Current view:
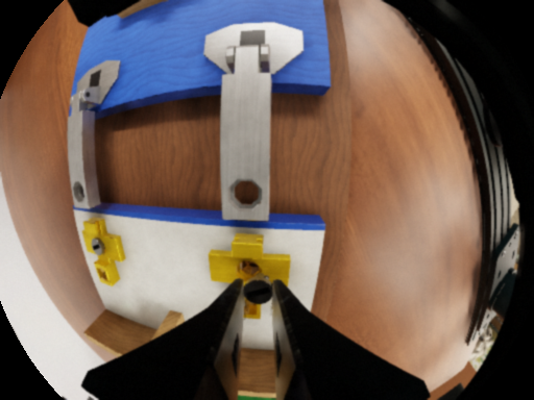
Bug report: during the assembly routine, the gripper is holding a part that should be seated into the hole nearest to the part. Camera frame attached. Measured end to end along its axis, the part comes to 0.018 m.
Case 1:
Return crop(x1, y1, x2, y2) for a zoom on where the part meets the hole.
crop(190, 230, 300, 340)
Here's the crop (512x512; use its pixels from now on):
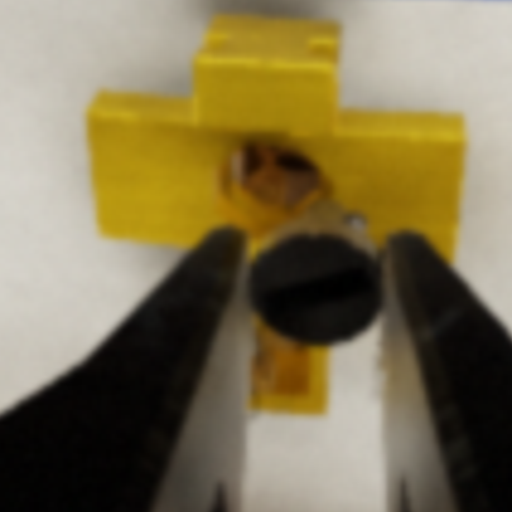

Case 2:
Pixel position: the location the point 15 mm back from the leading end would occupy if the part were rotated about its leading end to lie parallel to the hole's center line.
[315, 293]

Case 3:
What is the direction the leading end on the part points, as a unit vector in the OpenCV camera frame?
[0.03, -0.08, 1.00]

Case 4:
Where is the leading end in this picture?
[326, 216]

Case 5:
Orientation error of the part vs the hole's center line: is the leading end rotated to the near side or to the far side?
far side

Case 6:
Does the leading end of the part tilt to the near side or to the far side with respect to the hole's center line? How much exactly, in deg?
far side, 9°

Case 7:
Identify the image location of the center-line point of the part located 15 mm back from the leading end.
[318, 277]

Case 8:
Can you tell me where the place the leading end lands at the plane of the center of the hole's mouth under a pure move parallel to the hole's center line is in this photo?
[328, 200]

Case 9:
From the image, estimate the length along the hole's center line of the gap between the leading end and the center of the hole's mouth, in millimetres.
3.5 mm
